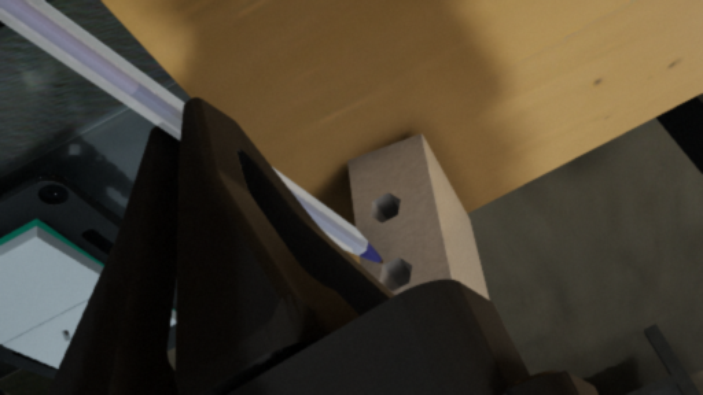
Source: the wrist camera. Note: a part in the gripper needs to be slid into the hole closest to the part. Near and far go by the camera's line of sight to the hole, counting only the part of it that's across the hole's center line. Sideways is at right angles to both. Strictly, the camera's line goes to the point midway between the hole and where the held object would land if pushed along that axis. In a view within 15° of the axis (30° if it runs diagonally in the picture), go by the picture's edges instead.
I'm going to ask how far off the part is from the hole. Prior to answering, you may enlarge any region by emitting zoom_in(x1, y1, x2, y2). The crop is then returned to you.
zoom_in(310, 170, 450, 310)
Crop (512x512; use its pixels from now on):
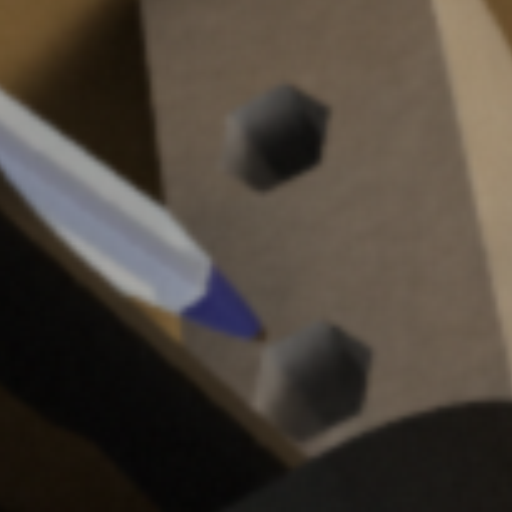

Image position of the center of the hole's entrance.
[311, 380]

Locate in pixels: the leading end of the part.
[263, 336]

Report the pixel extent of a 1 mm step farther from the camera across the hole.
10.0

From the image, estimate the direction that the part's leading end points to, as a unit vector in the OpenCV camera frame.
[0.53, 0.41, 0.74]

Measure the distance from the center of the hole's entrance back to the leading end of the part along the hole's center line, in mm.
4.3

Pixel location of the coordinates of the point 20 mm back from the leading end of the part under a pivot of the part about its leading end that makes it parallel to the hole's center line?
[166, 218]

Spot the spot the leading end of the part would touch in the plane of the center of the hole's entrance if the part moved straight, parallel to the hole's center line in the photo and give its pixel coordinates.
[282, 360]

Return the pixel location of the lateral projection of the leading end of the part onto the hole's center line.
[293, 357]

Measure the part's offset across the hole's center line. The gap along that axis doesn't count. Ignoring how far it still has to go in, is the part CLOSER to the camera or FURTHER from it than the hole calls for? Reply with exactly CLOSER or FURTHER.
FURTHER

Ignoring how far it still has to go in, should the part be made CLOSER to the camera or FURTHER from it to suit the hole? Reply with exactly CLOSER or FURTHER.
CLOSER

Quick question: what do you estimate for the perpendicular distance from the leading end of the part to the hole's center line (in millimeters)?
3.6
